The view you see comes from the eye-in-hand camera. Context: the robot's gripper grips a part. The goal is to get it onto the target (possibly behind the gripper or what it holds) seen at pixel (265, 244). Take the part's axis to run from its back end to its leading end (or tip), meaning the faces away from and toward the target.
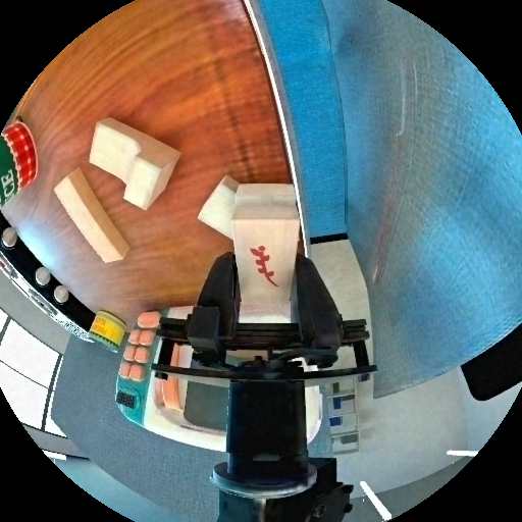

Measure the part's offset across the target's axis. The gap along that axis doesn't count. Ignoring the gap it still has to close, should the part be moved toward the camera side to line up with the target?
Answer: Yes
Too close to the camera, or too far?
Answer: Too far.
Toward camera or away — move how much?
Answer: 3.9 mm toward the camera.
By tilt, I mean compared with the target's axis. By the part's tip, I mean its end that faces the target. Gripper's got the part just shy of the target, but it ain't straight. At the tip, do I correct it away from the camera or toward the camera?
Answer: Toward
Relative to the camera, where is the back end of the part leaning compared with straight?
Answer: Toward the camera
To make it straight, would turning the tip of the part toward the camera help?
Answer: Yes
